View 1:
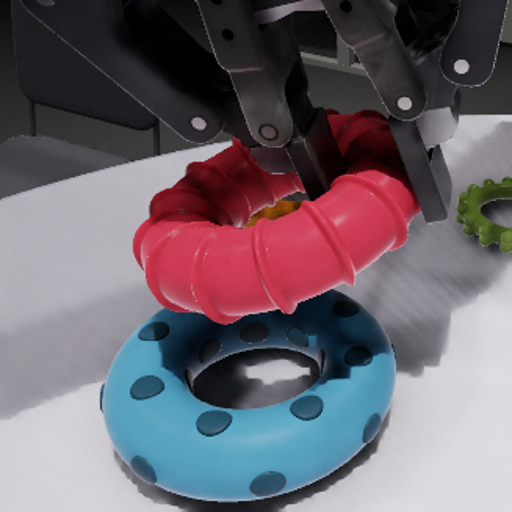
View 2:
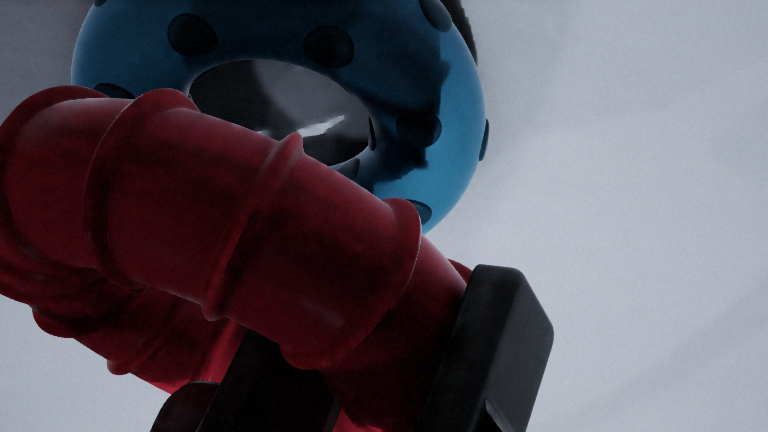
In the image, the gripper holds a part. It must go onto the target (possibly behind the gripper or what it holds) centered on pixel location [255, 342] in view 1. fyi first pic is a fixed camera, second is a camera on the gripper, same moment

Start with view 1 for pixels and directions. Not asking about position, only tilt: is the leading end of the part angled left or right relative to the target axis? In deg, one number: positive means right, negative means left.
20
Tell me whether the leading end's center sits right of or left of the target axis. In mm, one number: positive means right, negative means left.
17.4
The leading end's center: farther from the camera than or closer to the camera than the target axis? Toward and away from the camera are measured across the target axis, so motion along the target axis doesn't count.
Farther
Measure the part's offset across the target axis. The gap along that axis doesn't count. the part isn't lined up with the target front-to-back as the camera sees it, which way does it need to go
forward, toward the camera
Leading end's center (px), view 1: [303, 237]
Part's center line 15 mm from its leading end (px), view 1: [286, 201]
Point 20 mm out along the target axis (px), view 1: [252, 295]
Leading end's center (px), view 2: [266, 233]
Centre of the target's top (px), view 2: [269, 165]
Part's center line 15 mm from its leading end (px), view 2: [229, 304]
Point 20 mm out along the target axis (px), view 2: [253, 232]
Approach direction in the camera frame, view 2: [0.08, -0.75, 0.66]
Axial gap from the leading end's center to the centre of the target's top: 35.3 mm
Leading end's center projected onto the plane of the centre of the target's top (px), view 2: [295, 105]
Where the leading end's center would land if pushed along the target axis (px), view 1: [305, 320]
